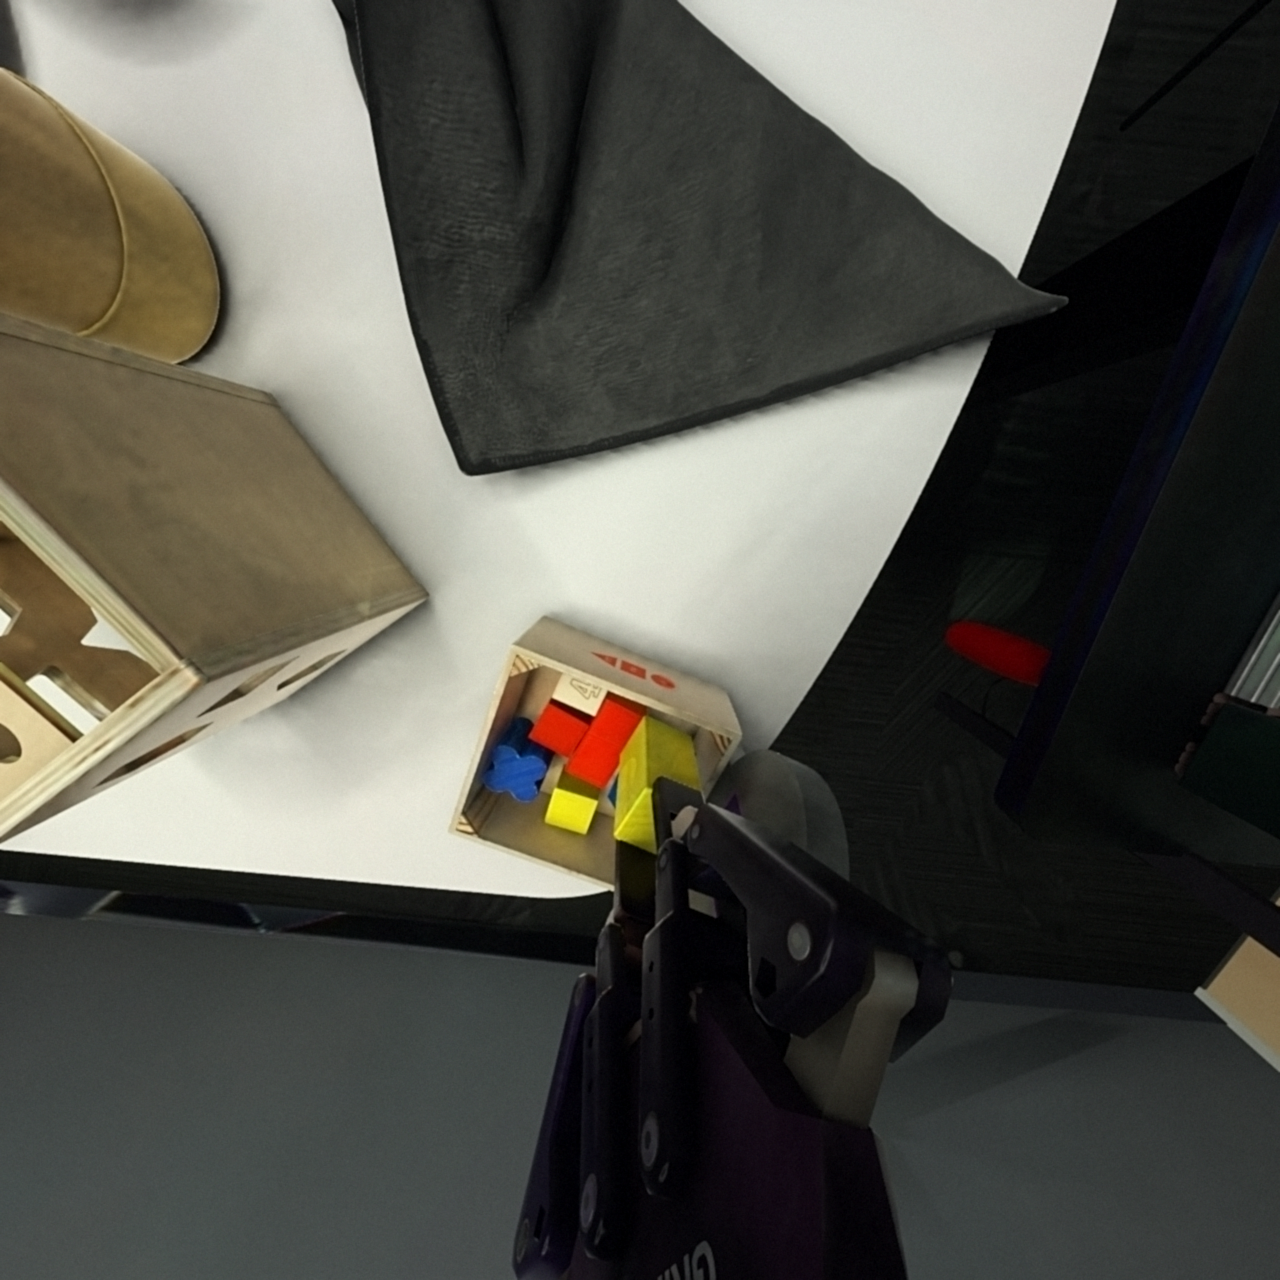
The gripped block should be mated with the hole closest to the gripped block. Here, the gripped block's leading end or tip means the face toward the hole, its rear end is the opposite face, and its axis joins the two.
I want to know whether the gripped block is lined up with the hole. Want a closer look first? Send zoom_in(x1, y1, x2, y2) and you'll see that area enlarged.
zoom_in(490, 700, 910, 1120)
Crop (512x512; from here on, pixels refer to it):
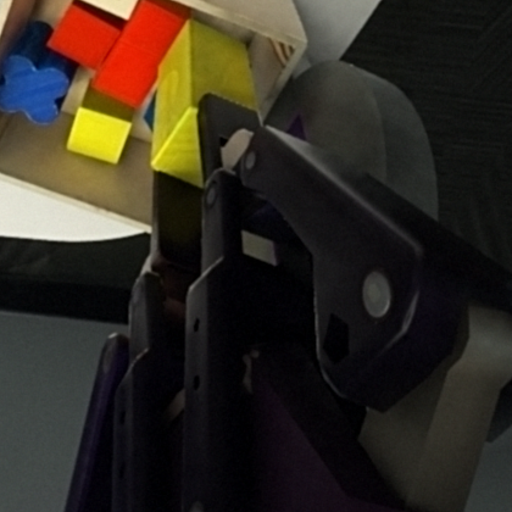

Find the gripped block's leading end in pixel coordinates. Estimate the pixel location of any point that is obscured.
(236, 112)

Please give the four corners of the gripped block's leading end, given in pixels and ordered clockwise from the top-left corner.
(246, 44), (266, 141), (222, 199), (214, 91)

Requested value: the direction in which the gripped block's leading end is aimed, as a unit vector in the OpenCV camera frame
[0.88, 0.45, 0.16]

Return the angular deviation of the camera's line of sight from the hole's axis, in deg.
64 degrees

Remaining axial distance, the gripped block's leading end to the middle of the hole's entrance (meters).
0.0327 m

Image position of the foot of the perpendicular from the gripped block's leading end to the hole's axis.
(216, 167)

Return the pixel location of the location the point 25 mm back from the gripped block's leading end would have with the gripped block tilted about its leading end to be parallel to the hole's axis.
(178, 88)

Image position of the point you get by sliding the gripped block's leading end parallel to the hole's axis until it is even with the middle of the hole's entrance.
(308, 143)

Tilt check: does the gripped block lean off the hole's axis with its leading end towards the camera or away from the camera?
away

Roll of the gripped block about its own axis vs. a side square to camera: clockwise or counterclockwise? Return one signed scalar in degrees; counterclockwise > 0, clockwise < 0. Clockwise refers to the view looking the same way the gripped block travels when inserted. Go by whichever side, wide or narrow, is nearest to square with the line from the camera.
-34

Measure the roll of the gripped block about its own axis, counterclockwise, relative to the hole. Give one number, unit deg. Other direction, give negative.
0

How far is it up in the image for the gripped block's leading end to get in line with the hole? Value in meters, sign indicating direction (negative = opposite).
-0.0212

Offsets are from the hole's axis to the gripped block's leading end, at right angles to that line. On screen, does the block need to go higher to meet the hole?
No
